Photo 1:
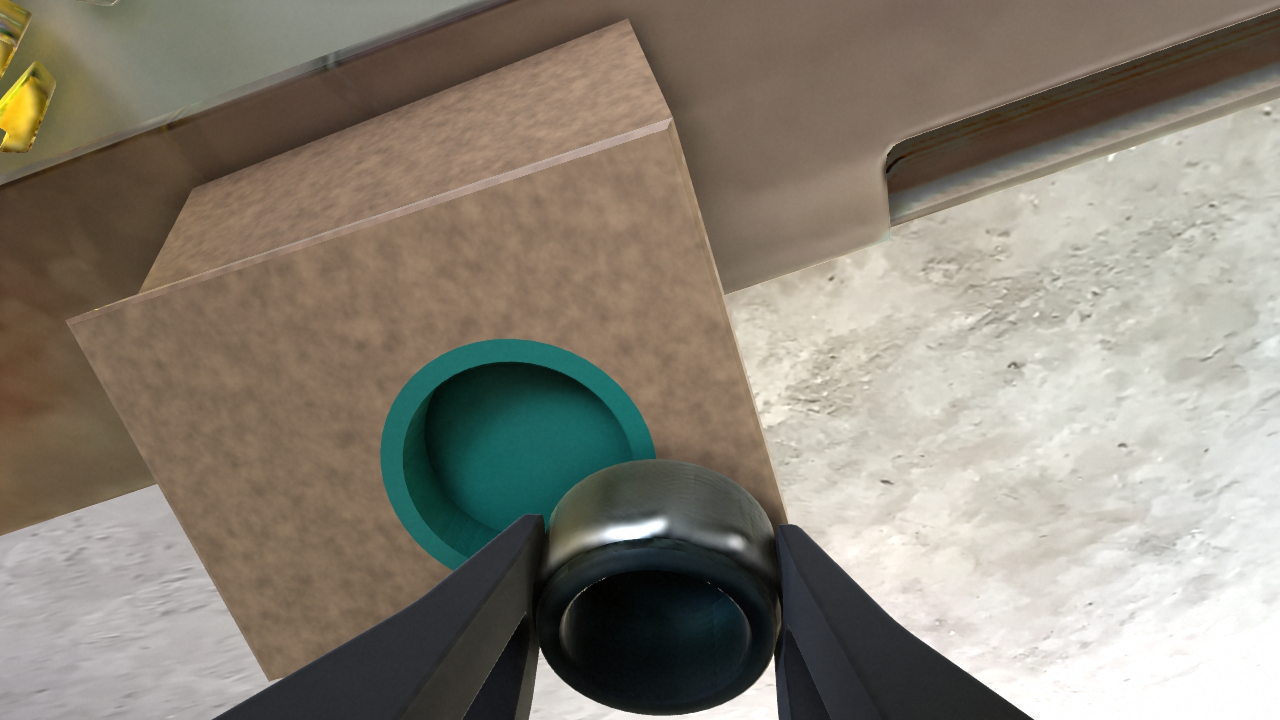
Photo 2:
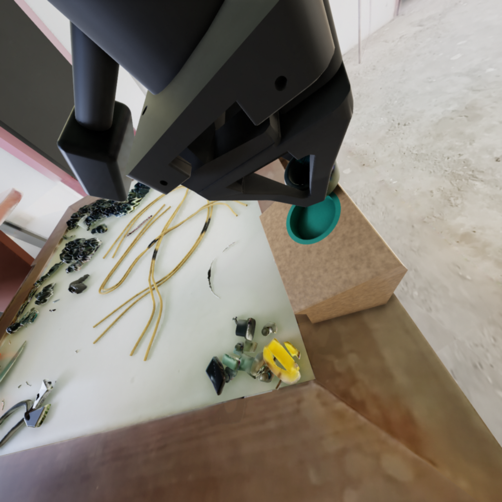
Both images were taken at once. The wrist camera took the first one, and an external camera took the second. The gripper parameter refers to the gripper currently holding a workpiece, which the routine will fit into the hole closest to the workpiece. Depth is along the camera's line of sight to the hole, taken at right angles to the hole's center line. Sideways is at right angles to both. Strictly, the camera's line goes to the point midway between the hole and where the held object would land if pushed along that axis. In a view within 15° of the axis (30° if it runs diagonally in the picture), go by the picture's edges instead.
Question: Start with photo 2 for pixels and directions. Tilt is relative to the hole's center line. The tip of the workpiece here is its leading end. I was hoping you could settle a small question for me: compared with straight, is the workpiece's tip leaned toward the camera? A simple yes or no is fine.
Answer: No
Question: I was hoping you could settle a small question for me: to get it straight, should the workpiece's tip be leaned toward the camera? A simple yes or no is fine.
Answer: Yes
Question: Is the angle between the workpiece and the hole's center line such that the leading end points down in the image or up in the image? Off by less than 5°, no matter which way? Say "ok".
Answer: down
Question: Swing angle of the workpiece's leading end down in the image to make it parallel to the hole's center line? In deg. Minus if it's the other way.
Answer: -9
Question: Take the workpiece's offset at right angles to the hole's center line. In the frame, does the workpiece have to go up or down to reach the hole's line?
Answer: It has to go down in the frame.
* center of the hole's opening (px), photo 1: (518, 472)
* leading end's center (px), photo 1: (659, 547)
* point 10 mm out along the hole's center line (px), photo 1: (503, 503)
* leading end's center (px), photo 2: (314, 181)
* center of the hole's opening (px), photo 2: (310, 216)
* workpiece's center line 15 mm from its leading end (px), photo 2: (307, 169)
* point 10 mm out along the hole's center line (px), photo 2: (303, 211)
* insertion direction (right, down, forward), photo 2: [0.72, 0.22, 0.65]
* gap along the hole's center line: 0.005 m
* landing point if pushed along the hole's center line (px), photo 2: (317, 185)
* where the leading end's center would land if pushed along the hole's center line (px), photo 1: (661, 529)
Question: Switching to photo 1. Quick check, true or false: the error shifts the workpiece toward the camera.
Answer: False
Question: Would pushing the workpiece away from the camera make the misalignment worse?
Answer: Yes
